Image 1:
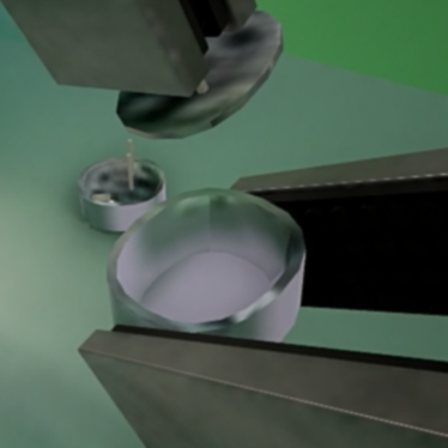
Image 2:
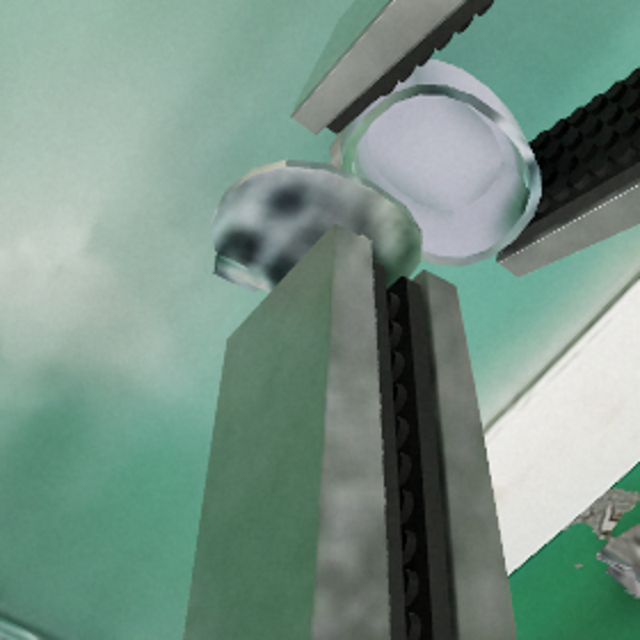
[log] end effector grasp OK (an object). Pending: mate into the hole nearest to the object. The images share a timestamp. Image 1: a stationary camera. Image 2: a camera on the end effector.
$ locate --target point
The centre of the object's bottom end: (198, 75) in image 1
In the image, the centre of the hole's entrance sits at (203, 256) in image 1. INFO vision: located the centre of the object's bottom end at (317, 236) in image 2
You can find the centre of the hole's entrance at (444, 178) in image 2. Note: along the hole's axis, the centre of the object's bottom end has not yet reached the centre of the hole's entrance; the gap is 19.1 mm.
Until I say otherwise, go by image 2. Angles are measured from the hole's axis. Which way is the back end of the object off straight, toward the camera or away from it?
Away from the camera, by 18°.

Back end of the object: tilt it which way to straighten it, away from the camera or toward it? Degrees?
Toward the camera, 18°

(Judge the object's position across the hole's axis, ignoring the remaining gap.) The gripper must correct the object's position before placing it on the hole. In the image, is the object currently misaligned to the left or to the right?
To the left

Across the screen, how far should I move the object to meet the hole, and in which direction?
16.0 mm to the right

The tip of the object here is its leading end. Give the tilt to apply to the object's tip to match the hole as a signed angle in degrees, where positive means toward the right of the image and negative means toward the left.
-3°

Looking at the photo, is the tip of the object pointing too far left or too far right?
It's pointing too far right.

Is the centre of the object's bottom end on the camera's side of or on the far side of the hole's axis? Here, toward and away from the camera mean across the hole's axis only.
Camera's side

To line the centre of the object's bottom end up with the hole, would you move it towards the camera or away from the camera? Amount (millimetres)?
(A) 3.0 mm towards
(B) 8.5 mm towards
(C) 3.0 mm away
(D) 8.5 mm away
C
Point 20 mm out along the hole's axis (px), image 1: (201, 150)
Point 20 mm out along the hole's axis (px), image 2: (462, 245)
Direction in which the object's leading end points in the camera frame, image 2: [0.02, -0.78, 0.63]
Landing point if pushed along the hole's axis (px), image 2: (319, 172)
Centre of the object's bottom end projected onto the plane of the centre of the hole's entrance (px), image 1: (199, 175)
